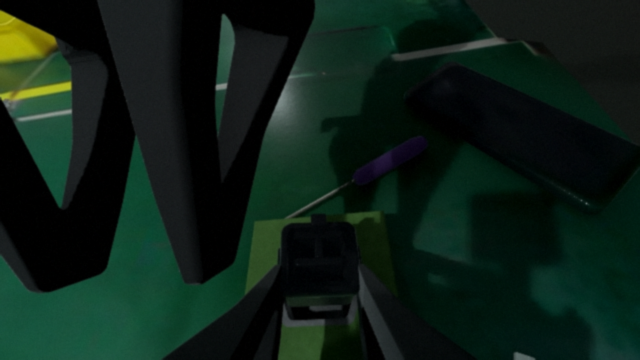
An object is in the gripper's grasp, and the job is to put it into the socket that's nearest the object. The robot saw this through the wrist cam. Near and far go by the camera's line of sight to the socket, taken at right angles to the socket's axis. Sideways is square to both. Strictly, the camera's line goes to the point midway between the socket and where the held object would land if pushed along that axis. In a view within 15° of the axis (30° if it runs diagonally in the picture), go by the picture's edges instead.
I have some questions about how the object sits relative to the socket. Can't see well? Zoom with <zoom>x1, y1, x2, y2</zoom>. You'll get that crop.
<zoom>230, 180, 390, 340</zoom>
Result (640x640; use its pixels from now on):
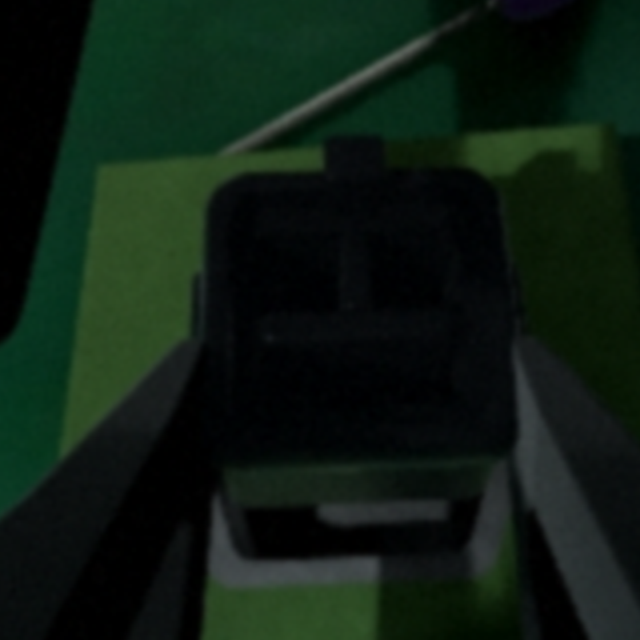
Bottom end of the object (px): (353, 381)
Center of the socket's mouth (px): (350, 434)
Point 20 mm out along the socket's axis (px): (324, 385)
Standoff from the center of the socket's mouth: 22 mm
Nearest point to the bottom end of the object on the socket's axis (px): (321, 379)
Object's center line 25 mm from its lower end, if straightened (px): (315, 297)
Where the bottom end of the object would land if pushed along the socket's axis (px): (378, 436)

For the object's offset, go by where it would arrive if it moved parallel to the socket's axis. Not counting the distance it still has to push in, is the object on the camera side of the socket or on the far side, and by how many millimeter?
On the camera side, 2 mm.

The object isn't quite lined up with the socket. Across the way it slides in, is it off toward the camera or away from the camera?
toward

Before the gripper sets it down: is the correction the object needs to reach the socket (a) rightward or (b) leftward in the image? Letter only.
b

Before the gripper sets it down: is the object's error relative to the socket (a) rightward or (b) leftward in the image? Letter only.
a

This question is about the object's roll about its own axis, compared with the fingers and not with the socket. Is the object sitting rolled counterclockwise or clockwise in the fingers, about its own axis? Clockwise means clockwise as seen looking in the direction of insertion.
Counterclockwise

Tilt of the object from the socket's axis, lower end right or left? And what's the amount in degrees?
Left, 9 degrees

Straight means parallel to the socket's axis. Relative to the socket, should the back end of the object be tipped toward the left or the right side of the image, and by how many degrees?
Toward the left side, 9 degrees
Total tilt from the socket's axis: 10 degrees
